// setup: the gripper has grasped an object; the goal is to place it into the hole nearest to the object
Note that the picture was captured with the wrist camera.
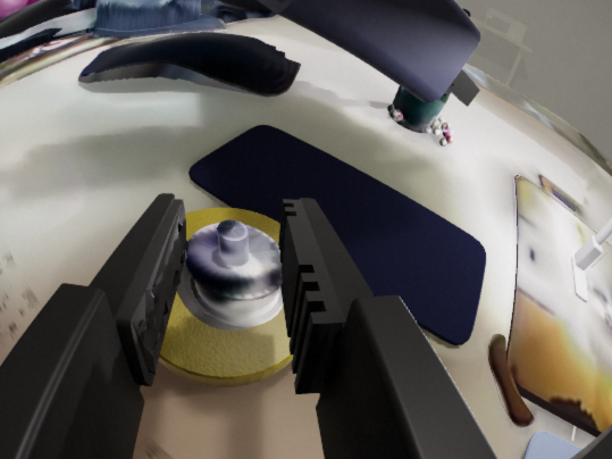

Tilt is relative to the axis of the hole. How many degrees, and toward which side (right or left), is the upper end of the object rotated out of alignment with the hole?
3.2° to the left

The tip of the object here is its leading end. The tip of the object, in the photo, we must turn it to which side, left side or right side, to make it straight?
left

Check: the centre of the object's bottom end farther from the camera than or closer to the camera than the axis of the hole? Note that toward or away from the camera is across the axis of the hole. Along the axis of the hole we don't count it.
Closer

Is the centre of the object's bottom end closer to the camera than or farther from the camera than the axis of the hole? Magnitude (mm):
14.7 mm closer

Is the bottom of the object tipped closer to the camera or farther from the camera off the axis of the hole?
Closer

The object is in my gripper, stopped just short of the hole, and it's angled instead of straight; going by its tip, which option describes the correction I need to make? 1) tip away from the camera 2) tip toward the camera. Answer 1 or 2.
1
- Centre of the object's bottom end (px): (236, 284)
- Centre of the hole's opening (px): (224, 279)
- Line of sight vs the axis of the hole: 30.1°
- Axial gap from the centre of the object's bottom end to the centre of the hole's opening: 23.3 mm
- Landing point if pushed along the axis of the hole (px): (233, 321)
